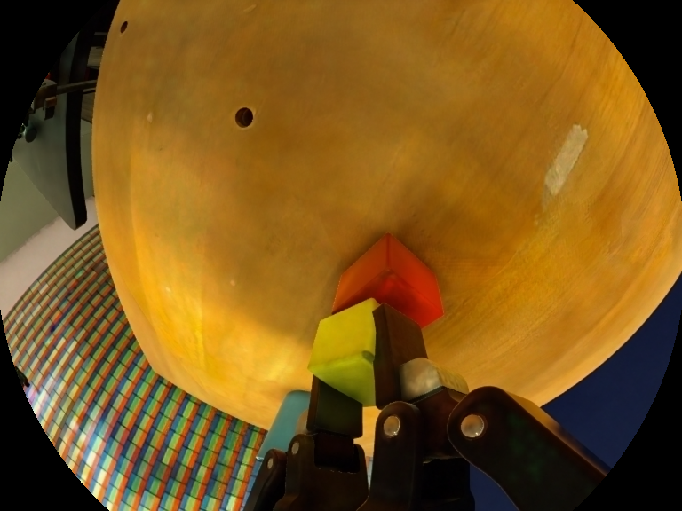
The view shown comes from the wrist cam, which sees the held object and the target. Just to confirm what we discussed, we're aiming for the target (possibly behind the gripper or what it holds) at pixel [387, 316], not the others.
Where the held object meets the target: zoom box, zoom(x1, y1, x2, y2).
zoom(260, 180, 520, 440)
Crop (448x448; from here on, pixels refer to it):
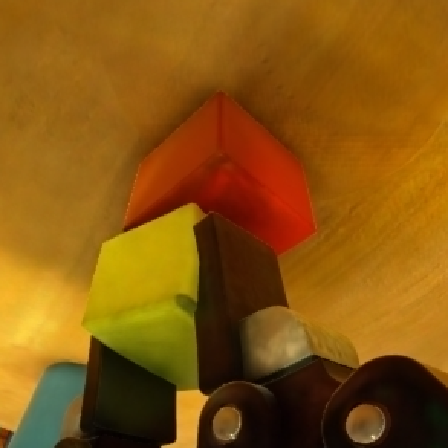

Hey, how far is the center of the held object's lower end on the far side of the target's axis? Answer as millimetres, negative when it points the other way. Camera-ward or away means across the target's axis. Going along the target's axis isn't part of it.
5.6
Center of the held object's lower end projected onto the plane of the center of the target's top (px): x=188, y=248
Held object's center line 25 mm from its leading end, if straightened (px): x=178, y=349
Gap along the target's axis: 4.9 mm

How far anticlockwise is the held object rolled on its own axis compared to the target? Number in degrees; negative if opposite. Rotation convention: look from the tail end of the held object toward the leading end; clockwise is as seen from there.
-8.7

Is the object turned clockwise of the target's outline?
Yes.
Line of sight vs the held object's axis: 48.8 degrees
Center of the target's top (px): x=219, y=234

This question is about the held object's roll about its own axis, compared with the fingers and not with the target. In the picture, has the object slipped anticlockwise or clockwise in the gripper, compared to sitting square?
clockwise

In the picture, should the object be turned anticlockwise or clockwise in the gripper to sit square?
anticlockwise
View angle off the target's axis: 47.2 degrees
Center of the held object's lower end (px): x=186, y=262

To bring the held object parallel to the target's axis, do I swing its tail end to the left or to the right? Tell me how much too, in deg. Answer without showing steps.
Right, 4.5 degrees

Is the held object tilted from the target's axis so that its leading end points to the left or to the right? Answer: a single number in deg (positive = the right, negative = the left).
4.5
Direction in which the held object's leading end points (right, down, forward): [0.23, -0.49, 0.84]

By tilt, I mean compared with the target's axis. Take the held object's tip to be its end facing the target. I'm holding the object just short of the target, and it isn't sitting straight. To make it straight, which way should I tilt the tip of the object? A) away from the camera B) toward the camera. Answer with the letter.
B

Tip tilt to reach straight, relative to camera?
2.8° toward the camera.
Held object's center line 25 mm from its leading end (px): x=169, y=345
